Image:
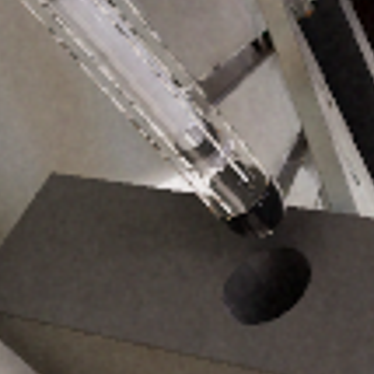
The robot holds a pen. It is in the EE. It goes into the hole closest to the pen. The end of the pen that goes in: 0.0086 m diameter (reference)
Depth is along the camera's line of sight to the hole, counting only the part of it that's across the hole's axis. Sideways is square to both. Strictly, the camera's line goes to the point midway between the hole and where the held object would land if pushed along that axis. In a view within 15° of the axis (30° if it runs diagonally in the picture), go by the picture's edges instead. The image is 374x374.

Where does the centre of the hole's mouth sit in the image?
(266, 285)

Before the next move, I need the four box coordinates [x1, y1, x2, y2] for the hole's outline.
[222, 246, 310, 324]

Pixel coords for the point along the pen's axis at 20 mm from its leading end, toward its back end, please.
(163, 102)

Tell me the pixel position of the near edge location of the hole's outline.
(285, 313)

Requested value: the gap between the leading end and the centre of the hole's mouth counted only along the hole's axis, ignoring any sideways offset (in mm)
1.8

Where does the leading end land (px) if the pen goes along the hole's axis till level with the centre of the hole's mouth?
(269, 226)

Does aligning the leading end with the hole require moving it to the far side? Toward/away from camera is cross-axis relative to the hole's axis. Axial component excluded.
no

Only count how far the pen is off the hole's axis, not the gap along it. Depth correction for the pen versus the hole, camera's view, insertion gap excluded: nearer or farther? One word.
nearer

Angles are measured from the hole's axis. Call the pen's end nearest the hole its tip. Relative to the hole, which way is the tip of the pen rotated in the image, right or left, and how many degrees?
Right, 5 degrees

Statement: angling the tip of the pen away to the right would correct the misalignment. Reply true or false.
false
